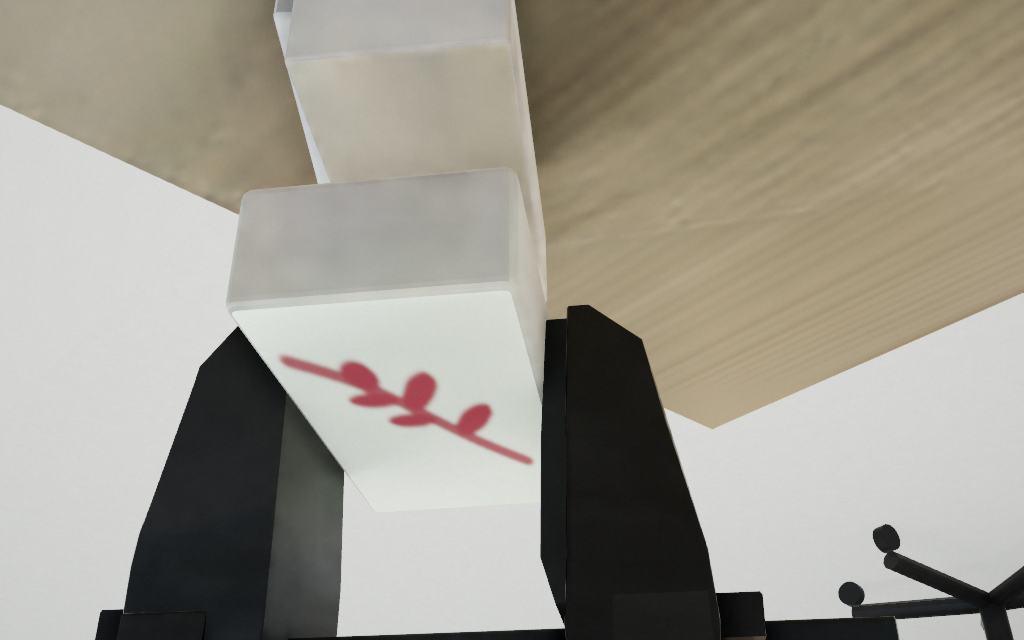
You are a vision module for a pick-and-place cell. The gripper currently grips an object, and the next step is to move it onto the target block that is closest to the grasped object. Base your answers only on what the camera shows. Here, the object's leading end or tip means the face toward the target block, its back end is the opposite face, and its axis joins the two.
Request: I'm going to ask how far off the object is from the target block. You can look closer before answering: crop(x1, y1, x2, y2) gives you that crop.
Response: crop(60, 0, 650, 590)
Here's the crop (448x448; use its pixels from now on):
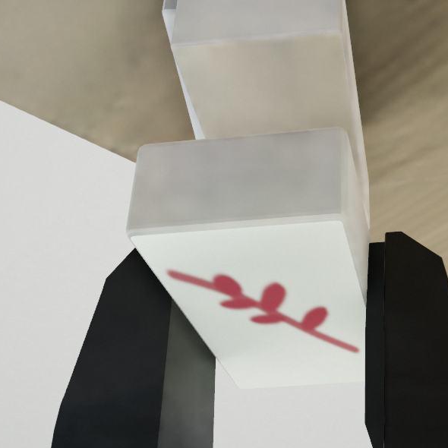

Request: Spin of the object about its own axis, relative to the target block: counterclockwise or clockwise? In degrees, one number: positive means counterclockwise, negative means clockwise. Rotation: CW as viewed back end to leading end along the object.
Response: +2

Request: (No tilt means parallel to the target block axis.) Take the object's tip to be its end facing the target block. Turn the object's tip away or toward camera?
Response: away

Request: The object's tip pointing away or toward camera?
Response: toward

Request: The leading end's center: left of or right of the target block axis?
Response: right

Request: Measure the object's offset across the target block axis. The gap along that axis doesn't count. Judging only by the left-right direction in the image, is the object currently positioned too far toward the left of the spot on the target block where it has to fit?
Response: No

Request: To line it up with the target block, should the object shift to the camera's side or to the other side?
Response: the other side

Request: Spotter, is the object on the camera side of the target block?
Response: Yes

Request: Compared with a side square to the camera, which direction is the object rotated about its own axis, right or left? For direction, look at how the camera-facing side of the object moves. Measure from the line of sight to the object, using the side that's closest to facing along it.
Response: left
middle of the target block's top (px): [283, 152]
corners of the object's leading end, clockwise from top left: [134, 141], [346, 122], [387, 310], [241, 319]
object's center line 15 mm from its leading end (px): [280, 321]
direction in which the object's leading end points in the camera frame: [0.00, -0.87, 0.50]
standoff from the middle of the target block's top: 26.1 mm
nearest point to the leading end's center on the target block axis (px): [279, 266]
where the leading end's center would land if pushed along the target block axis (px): [287, 124]
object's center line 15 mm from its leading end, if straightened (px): [280, 319]
